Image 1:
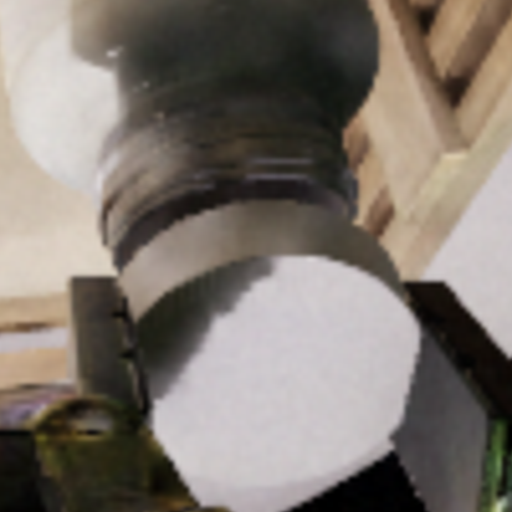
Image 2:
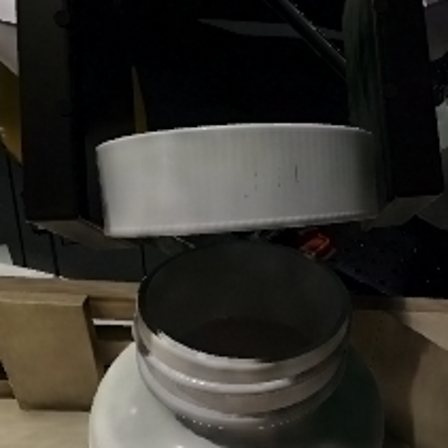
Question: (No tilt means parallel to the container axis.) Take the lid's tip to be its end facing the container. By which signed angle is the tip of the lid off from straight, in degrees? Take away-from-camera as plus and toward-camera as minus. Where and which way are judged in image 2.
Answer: -25°

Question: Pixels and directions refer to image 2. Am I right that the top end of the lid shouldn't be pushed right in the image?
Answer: No
